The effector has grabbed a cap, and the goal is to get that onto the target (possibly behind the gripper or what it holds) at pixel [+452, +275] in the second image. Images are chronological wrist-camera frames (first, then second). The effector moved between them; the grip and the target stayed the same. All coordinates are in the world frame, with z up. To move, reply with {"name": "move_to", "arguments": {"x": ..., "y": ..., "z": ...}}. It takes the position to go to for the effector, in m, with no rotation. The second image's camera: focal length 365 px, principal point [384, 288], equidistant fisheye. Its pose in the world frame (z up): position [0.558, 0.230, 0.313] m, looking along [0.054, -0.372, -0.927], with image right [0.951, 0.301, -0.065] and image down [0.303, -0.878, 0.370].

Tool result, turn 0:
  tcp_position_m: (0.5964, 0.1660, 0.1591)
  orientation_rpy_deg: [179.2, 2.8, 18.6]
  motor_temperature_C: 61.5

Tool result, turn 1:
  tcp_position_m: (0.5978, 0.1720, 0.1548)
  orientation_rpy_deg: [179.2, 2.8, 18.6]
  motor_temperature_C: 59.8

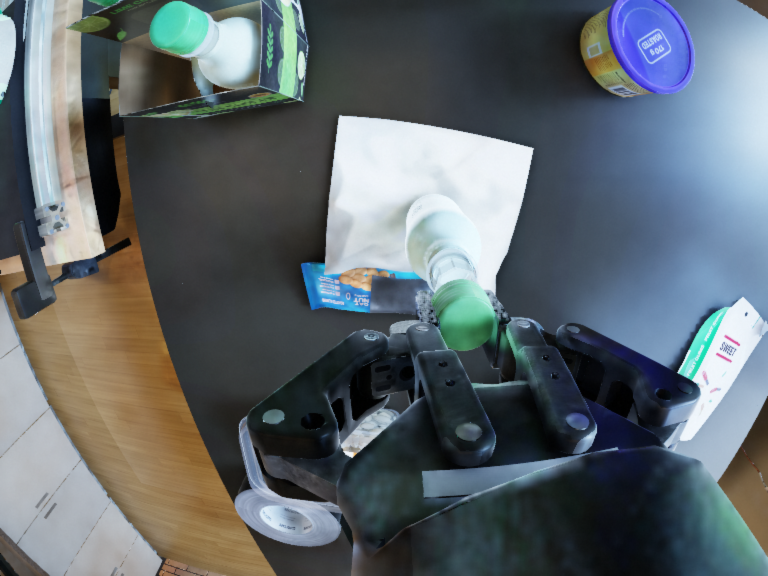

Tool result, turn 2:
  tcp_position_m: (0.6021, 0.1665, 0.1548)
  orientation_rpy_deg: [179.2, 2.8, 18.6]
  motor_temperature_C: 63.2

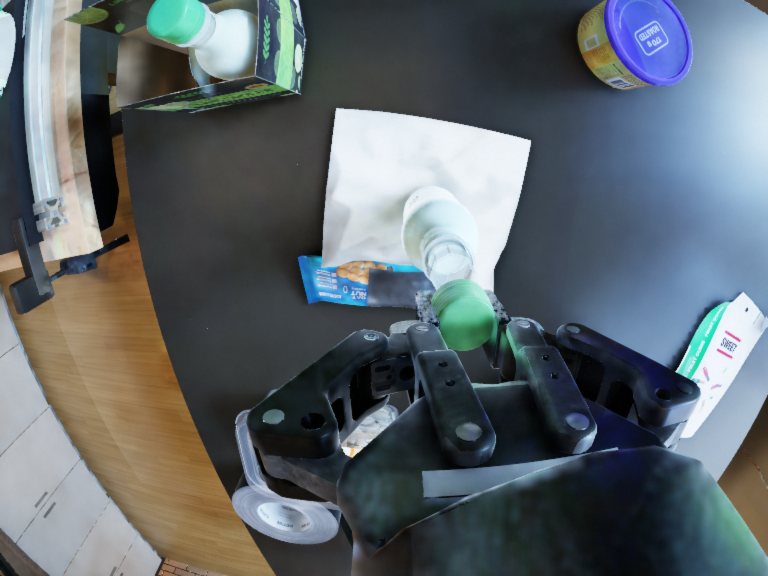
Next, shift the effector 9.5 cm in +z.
{"name": "move_to", "arguments": {"x": 0.6021, "y": 0.1665, "z": 0.2498}}

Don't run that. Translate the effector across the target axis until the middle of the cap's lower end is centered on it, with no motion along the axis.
{"name": "move_to", "arguments": {"x": 0.5957, "y": 0.1771, "z": 0.1548}}

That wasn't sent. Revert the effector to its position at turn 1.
{"name": "move_to", "arguments": {"x": 0.5978, "y": 0.1720, "z": 0.1548}}
